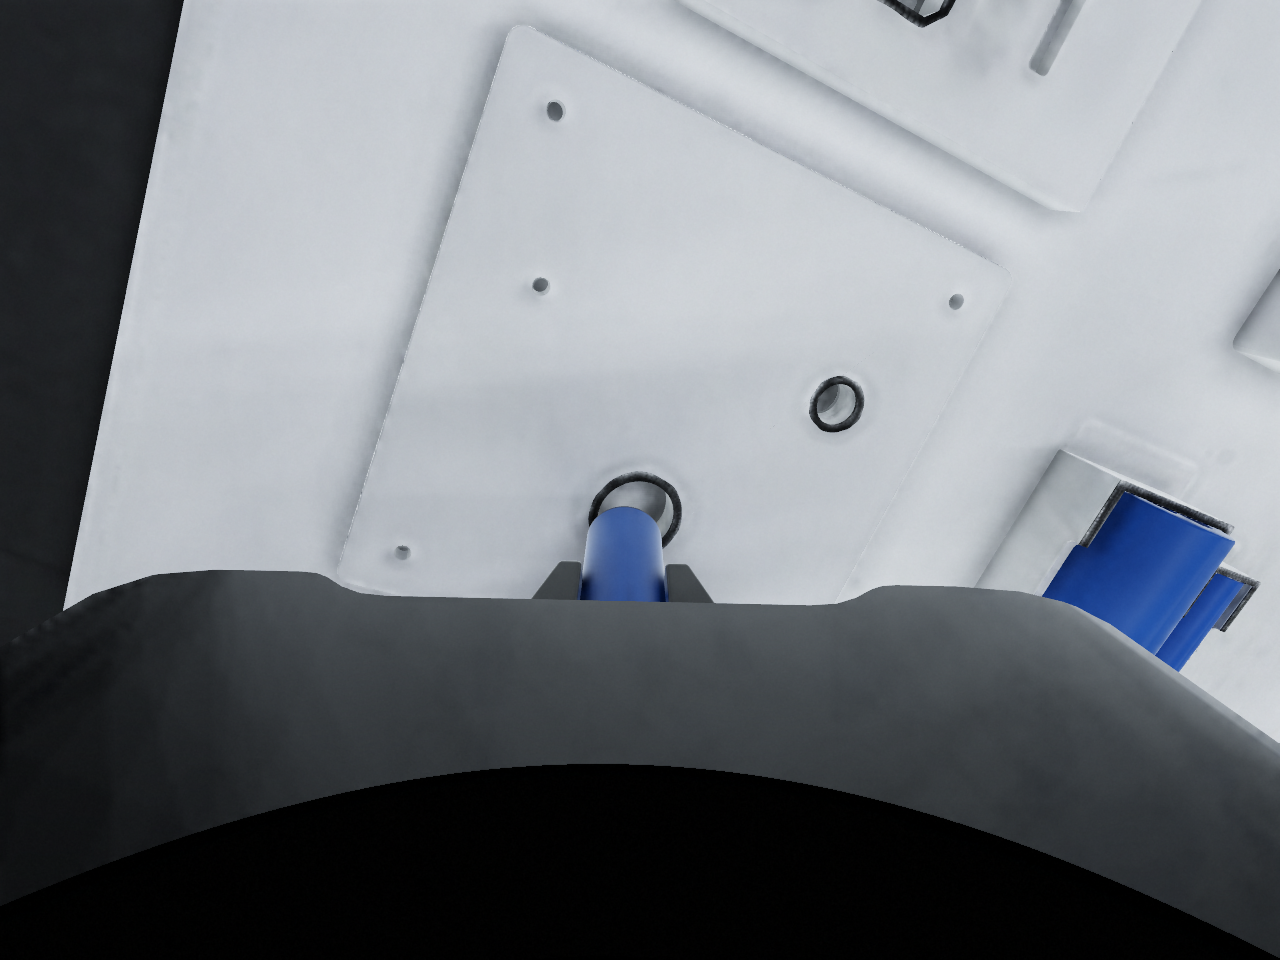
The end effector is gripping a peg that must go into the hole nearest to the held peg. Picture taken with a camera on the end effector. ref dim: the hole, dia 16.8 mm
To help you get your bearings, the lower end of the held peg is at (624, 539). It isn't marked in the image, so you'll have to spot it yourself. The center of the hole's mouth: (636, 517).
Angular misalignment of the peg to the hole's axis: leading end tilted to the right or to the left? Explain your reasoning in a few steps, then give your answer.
Leading end at (624, 539)
20 mm back along its center line: (623, 586)
If it were straight, that would be at (643, 588)
The difference has a component of 18.0 px to the left
At about 5.39 px/mm, that's 18.0 / 5.39 = 3.3 mm
Its rear end leans asin(3.3 / 20) = 9° that way, so its leading end points to the right
Answer: right
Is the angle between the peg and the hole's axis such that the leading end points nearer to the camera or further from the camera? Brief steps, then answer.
Leading end at (624, 539)
20 mm back along its center line: (623, 586)
If it were straight, that would be at (643, 588)
The difference has a component of 7.8 px nearer to the camera
At about 4.57 px/mm, that's 7.8 / 4.57 = 1.7 mm
Its rear end leans asin(1.7 / 20) = 5° that way, so its leading end points further from the camera
Answer: further
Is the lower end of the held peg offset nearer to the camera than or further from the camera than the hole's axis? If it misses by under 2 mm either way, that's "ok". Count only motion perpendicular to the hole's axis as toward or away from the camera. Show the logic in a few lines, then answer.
Leading end at (624, 539), hole at (636, 517)
Gap along the axis ≈ 5.8 mm
Pushed straight in, it lands at (619, 527)
Its miss has a component of 2.5 px further from the camera
Scale that way ≈ 4.07 px/mm
Offset = 2.5 / 4.07 = 0.6 mm
Answer: ok
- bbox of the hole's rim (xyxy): [597, 481, 674, 552]
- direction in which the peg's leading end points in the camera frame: [-0.01, -0.37, 0.93]
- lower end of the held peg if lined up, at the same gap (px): (641, 529)
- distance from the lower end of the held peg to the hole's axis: 4.2 mm
